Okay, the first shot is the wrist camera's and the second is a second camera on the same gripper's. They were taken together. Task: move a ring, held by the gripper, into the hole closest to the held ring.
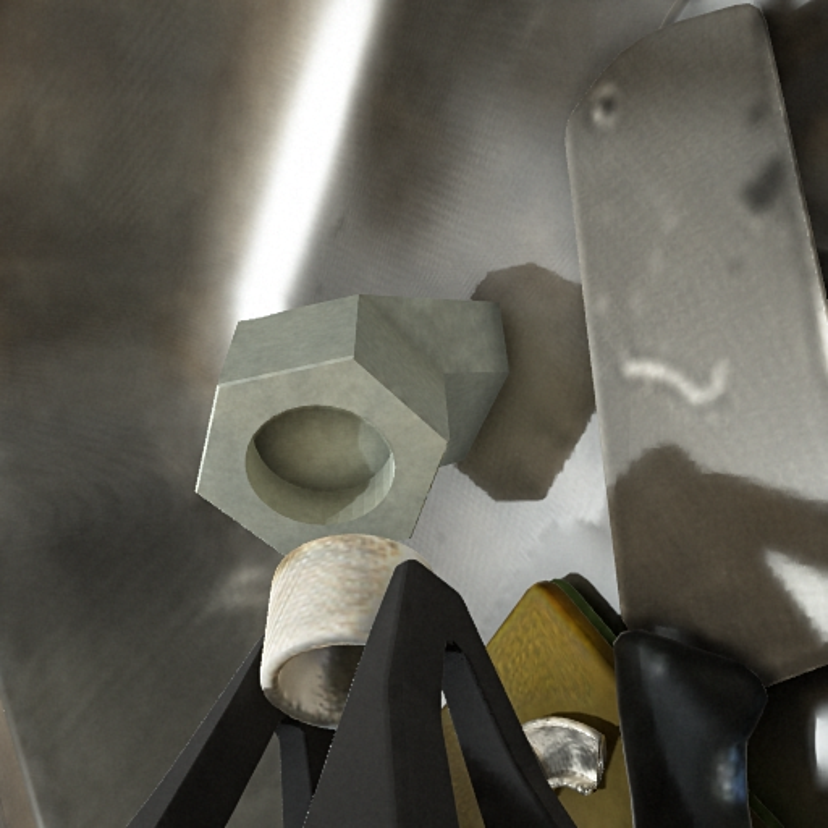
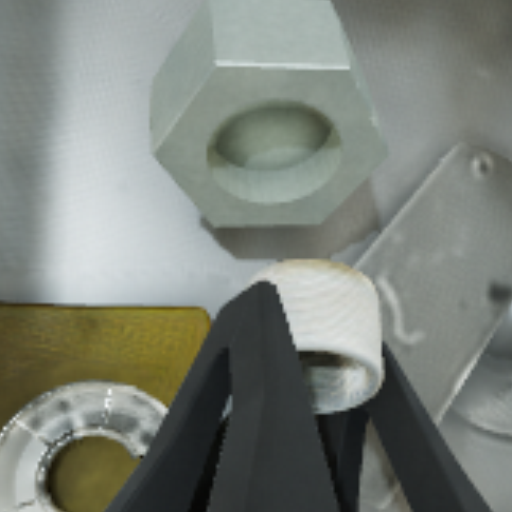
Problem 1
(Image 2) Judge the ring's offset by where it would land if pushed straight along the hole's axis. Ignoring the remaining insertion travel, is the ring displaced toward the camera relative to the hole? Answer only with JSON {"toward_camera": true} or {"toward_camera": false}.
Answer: {"toward_camera": false}
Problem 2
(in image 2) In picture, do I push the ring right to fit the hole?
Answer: No
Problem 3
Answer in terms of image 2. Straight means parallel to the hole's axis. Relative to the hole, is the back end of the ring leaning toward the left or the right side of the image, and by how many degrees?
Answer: Toward the left side, 9 degrees
